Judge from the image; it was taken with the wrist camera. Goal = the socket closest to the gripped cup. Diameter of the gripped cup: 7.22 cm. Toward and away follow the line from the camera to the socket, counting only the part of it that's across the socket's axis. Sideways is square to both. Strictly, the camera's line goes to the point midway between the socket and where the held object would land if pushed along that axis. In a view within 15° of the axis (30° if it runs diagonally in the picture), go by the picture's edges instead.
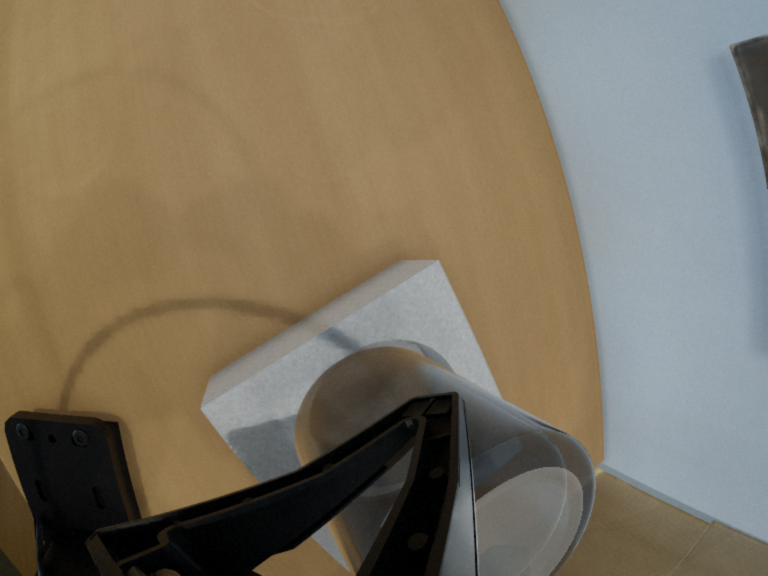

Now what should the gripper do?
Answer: Move the gripped cup 7 mm right and 9 mm to the far side. Then slide it straight in.
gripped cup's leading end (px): x=380, y=430
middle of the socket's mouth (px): x=390, y=418
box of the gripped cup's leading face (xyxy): [294, 346, 454, 500]
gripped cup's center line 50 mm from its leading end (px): x=438, y=491
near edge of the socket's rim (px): x=340, y=360
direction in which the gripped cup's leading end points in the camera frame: [-0.36, -0.06, 0.93]
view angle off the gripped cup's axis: 32°
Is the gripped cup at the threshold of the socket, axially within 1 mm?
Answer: no
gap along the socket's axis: 16 mm
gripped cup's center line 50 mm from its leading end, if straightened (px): x=435, y=492
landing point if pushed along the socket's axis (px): x=369, y=416
